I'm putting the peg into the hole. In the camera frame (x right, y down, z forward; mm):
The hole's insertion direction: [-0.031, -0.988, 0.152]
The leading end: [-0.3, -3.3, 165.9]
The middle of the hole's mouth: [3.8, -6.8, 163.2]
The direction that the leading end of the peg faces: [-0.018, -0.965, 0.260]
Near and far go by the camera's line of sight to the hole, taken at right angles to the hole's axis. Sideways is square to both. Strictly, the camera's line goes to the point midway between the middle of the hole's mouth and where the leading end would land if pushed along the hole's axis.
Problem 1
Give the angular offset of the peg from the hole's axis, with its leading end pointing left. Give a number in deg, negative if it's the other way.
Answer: -1
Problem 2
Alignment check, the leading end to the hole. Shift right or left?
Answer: Right
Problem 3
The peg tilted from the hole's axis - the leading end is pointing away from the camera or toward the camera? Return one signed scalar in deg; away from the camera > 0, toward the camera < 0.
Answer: 6
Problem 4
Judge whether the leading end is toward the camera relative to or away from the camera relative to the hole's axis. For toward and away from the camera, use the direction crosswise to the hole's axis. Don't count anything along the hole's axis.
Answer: Away
